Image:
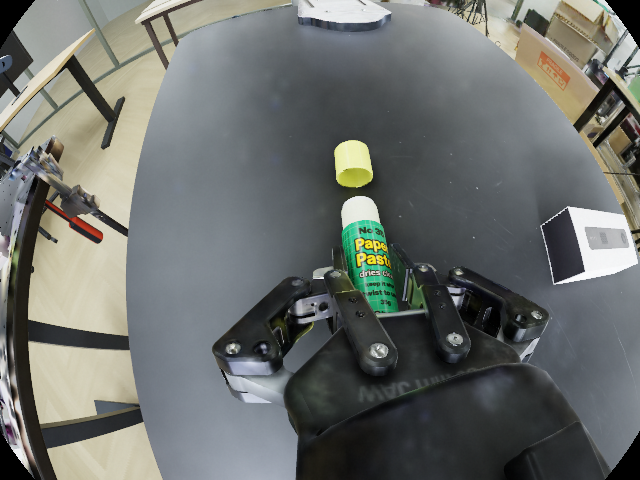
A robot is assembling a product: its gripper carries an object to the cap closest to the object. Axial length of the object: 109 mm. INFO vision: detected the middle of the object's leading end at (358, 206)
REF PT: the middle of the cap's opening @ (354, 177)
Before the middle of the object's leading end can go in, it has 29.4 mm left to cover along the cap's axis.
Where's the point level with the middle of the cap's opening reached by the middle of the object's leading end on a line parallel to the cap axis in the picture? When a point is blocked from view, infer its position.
(354, 175)
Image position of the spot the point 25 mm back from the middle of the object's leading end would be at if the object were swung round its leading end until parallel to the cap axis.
(361, 237)
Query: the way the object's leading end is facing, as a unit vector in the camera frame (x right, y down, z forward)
[-0.03, -0.82, 0.56]
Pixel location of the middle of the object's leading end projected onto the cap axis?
(358, 209)
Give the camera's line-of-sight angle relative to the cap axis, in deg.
56
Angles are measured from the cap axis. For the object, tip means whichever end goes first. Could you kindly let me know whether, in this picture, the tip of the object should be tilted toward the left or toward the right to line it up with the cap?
The tip should be tilted toward the right.
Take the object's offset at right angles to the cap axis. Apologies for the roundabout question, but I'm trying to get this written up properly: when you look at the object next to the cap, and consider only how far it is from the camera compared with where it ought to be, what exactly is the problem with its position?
It's too close to the camera
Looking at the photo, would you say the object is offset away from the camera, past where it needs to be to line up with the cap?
No
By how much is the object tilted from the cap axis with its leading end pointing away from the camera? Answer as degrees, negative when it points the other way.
+13
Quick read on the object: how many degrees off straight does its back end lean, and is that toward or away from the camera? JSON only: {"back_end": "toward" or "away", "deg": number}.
{"back_end": "toward", "deg": 13}
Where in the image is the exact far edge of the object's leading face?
(359, 216)
